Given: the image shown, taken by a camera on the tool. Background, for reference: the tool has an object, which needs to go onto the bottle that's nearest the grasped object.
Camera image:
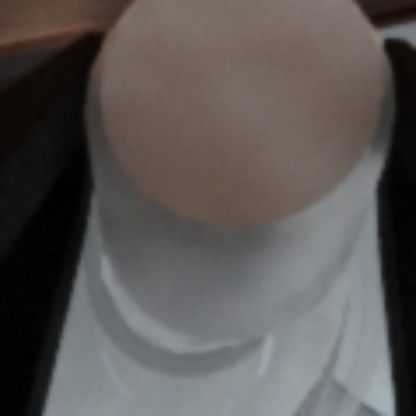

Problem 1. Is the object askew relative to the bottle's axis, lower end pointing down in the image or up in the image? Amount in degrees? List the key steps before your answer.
Lower end at [233, 187]
20 mm back along its center line: [239, 117]
If it were straight, that would be at [252, 157]
The difference has a component of 41.1 px up in the image
At about 8.72 px/mm, that's 41.1 / 8.72 = 4.7 mm
Its back end leans asin(4.7 / 20) = 14° that way, so its lower end points down in the image
Answer: 14° down
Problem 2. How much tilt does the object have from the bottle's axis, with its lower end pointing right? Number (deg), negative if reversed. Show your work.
Lower end at [233, 187]
20 mm back along its center line: [239, 117]
If it were straight, that would be at [252, 157]
The difference has a component of 13.0 px left
At about 8.3 px/mm, that's 13.0 / 8.3 = 1.6 mm
Its back end leans asin(1.6 / 20) = 5° that way, so its lower end points right
Answer: 5
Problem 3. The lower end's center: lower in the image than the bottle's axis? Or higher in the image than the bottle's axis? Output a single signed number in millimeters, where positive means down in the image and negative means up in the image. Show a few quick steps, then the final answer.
Lower end at [233, 187], bottle at [211, 214]
Gap along the axis ≈ 8.1 mm
Pushed straight on, it lands at [226, 198]
Its miss has a component of 17.0 px up in the image
Scale that way ≈ 7.6 px/mm
Offset = 17.0 / 7.6 = 2.2 mm
Answer: -2.2
